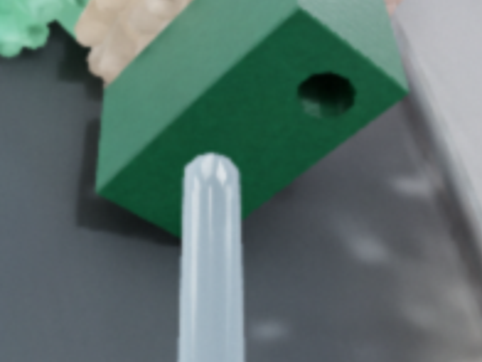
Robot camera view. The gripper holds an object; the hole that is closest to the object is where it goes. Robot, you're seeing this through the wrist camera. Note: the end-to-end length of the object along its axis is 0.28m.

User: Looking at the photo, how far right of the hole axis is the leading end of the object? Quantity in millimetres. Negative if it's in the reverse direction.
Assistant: -16
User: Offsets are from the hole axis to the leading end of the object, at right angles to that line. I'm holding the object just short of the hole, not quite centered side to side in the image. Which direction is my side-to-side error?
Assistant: Leftward.
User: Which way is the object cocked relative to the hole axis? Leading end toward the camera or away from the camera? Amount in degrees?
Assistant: away, 4°
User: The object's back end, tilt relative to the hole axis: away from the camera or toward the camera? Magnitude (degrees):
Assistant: toward, 4°
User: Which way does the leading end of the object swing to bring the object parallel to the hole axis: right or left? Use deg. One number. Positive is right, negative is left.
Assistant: 0
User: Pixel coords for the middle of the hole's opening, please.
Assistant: (325, 95)
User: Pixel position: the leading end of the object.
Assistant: (211, 164)
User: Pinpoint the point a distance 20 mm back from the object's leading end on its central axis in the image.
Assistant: (211, 275)
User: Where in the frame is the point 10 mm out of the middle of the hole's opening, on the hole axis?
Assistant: (333, 143)
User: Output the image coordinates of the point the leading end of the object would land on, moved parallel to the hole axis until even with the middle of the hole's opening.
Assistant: (209, 101)
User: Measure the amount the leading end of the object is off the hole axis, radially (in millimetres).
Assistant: 16 mm
